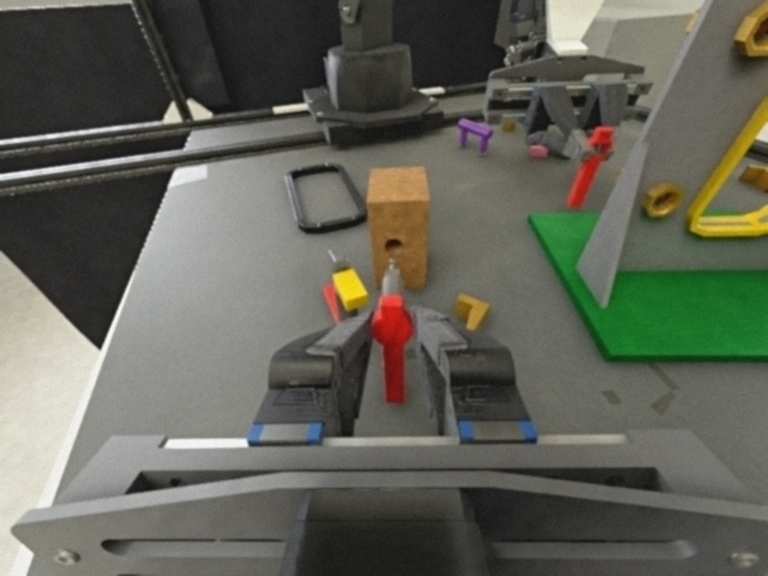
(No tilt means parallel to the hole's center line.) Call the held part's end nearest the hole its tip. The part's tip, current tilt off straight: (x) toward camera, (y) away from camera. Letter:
y
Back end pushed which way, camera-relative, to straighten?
Away from the camera.
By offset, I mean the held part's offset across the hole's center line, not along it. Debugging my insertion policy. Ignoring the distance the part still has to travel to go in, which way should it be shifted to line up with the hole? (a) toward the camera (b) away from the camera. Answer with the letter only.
a
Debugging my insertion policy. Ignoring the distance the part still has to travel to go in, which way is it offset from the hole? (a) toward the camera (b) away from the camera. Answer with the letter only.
b
